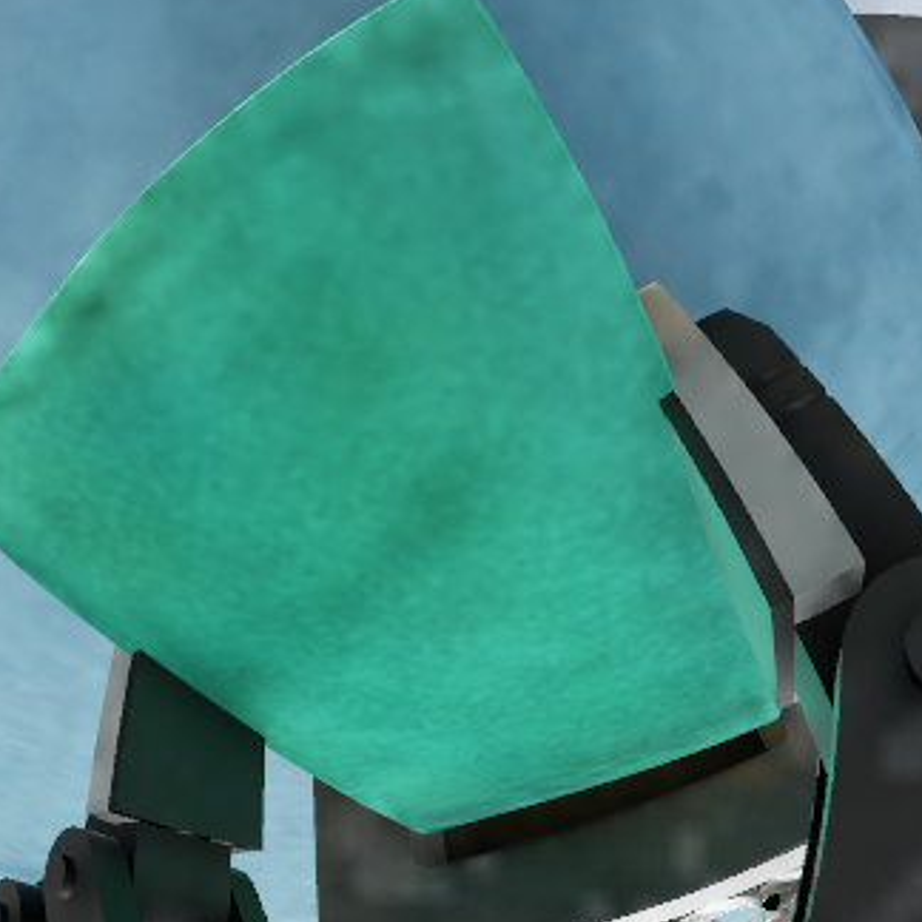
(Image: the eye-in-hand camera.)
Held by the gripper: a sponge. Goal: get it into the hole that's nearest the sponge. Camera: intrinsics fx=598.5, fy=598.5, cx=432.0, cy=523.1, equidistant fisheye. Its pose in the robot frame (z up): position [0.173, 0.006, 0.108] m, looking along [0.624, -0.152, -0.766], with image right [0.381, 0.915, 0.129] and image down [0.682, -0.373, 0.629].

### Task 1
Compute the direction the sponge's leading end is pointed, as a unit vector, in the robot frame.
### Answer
[0.99, 0.16, 0.03]

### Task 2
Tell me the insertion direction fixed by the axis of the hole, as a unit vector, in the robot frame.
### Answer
[1.00, 0.00, 0.00]

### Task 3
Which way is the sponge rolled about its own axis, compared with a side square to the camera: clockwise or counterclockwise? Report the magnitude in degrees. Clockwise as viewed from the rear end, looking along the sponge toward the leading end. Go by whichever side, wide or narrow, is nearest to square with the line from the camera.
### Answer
26.9° clockwise

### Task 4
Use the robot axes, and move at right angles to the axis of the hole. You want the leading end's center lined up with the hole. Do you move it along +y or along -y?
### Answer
-y

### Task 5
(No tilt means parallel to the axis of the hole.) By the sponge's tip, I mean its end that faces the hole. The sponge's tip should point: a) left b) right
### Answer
a

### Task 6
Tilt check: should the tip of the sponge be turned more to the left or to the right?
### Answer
left

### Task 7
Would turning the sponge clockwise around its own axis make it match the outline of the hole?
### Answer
No

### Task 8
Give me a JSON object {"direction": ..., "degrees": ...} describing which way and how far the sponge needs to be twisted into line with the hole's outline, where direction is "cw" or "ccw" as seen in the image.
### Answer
{"direction": "ccw", "degrees": 5.8}

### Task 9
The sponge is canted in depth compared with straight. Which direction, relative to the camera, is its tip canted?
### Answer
Toward the camera

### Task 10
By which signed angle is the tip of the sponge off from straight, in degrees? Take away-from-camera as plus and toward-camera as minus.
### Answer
-3.0°
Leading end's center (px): (578, 727)
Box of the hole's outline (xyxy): [397, 612, 790, 871]
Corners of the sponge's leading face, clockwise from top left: (419, 722), (730, 599), (782, 720), (421, 838)
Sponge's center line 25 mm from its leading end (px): (519, 662)
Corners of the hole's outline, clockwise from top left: (397, 734), (721, 612), (790, 739), (413, 871)
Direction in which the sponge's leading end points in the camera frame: [0.53, 0.63, 0.56]
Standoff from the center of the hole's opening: 6.3 mm
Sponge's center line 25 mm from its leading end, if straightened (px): (546, 656)
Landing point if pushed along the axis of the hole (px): (585, 741)
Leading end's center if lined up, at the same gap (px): (573, 730)
